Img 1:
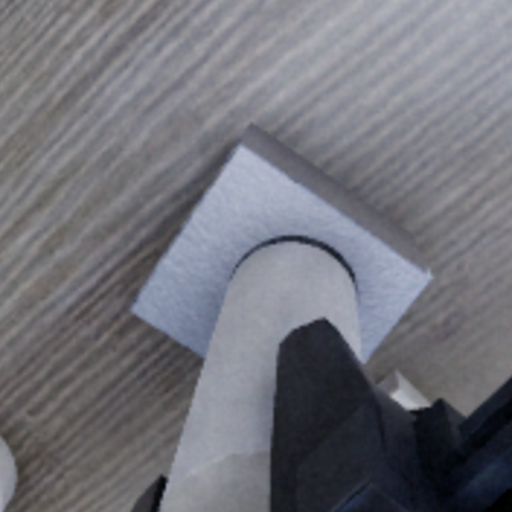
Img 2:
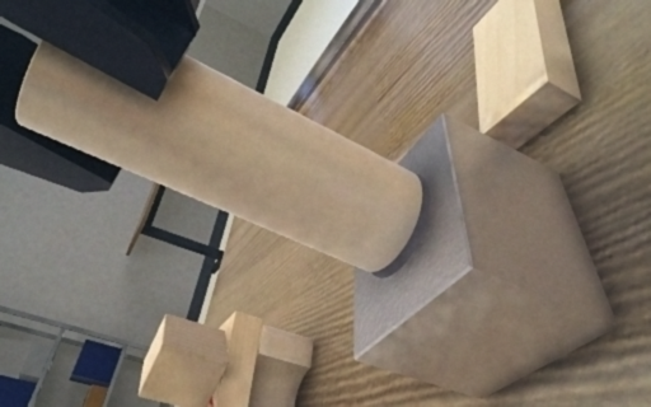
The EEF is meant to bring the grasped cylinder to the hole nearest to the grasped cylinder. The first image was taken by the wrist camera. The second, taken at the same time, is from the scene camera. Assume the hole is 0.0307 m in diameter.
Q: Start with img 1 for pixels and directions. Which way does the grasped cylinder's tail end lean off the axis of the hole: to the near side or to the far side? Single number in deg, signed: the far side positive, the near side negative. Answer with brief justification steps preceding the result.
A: Leading end at [291, 304]
50 mm back along its center line: [279, 407]
If it were straight, that would be at [285, 395]
The difference has a component of 12.6 px to the far side
At about 5.2 px/mm, that's 12.6 / 5.2 = 2.4 mm
Its tail end leans asin(2.4 / 50) = 3° that way, so its leading end points to the near side
=> +3
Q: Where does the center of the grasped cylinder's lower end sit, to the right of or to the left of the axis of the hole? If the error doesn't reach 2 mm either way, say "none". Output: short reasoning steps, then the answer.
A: Leading end at [291, 304], hole at [292, 299]
Gap along the axis ≈ 3.1 mm
Pushed straight in, it lands at [291, 300]
Its miss has a component of 1.4 px left
Scale that way ≈ 4.33 px/mm
Offset = 1.4 / 4.33 = 0.3 mm
=> none
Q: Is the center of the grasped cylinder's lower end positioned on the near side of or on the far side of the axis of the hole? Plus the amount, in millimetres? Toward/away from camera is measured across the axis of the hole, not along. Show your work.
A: Img 1: leading end at [291, 304], hole at [292, 299]
Img 2: leading end at [387, 220], hole at [396, 225]
Let g be the gap along the axis, d the offset away from img 1's camera, and s the offset to the right in img 1
s ≈ -0.3 mm
In img 1 it looks 1.2 mm out along the axis: 0.31 g + 0.95 d = 1.2
In img 2 it looks 2.6 mm out along the axis: 0.89 g - 0.08 d + 0.44 s = 2.6
Solving: g = 3.1 mm, d = 0.3 mm
=> 0.3 mm to the far side
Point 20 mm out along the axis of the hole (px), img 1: [291, 329]
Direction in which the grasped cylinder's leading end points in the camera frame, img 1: [0.09, -0.48, 0.87]
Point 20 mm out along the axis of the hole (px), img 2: [333, 199]
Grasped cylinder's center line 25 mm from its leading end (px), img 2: [309, 183]
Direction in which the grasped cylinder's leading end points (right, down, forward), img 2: [0.85, 0.39, 0.35]
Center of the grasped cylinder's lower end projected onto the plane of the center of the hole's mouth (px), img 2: [396, 224]
